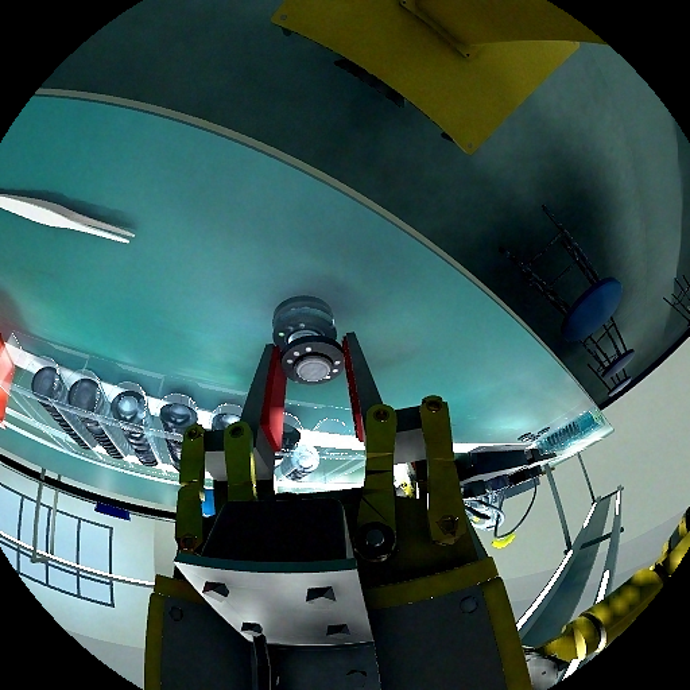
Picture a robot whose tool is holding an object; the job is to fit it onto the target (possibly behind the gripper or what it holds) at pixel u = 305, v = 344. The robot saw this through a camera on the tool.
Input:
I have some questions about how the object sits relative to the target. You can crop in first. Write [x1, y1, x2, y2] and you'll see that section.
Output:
[250, 280, 390, 420]
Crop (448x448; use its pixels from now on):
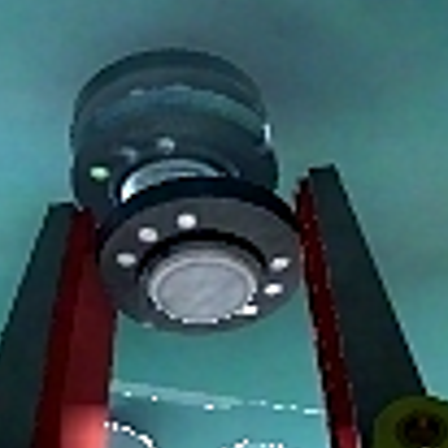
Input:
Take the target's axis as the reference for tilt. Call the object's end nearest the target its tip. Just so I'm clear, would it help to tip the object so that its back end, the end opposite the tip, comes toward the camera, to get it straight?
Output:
No
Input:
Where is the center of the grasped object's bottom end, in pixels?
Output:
[200, 249]
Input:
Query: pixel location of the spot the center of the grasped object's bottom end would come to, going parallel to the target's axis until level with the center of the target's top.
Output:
[199, 230]
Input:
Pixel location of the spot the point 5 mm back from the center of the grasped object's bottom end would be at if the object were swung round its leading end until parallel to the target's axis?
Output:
[201, 272]
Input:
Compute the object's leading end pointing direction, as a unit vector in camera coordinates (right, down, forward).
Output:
[-0.13, -0.70, 0.70]
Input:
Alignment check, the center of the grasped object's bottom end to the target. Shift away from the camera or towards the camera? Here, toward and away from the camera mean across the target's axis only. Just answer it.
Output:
Towards
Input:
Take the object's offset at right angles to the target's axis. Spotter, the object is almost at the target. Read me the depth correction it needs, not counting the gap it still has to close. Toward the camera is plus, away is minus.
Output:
+8 mm
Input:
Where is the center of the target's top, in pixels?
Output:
[175, 203]
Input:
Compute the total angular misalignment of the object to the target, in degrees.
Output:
5 degrees
